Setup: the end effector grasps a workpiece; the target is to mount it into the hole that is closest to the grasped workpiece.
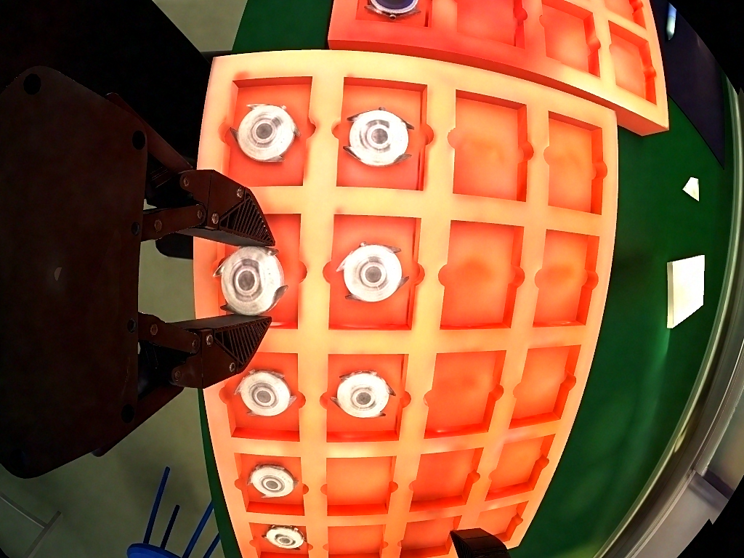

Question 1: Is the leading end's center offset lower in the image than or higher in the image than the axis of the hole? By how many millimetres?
Lower, 0.6 mm

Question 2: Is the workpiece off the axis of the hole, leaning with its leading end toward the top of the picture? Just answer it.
No

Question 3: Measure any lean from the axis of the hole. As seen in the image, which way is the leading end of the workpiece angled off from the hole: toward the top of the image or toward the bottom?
bottom

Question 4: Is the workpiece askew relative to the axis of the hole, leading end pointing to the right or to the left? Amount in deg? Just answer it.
Right, 13.8 degrees

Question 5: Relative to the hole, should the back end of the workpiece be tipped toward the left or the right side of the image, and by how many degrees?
Toward the right side, 13.8 degrees
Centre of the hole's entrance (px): [256, 272]
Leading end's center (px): [254, 280]
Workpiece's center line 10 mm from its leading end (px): [246, 280]
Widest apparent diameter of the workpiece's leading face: 68 px
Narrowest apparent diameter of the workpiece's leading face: 58 px
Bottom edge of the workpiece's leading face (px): [253, 314]
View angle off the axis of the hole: 17.8 degrees
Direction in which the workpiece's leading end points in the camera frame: [0.17, 0.03, 0.99]
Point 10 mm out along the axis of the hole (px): [253, 275]
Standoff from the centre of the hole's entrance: 27.9 mm
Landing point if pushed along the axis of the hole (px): [265, 273]
